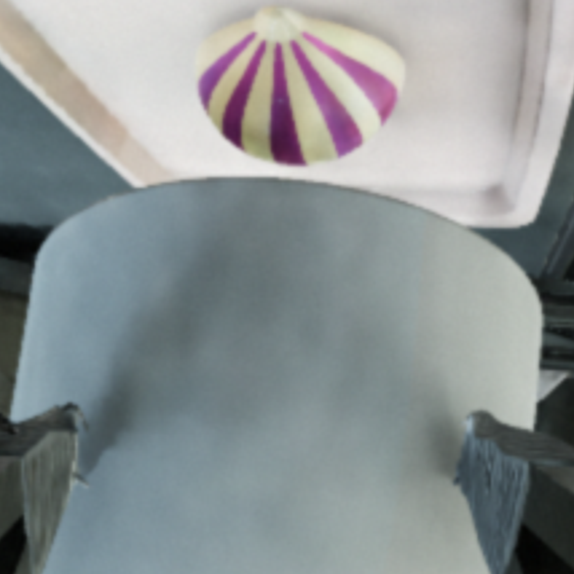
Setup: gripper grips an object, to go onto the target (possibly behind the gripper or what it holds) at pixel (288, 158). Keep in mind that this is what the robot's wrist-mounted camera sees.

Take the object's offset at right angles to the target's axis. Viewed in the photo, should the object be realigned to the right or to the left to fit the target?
Left
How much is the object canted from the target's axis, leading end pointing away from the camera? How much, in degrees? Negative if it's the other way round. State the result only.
15
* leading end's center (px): (286, 316)
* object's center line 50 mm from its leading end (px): (261, 514)
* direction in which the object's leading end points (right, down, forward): [0.14, -0.89, 0.43]
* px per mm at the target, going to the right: 3.9
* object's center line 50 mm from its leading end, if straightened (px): (260, 519)
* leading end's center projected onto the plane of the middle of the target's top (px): (303, 160)
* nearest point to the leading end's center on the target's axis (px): (270, 314)
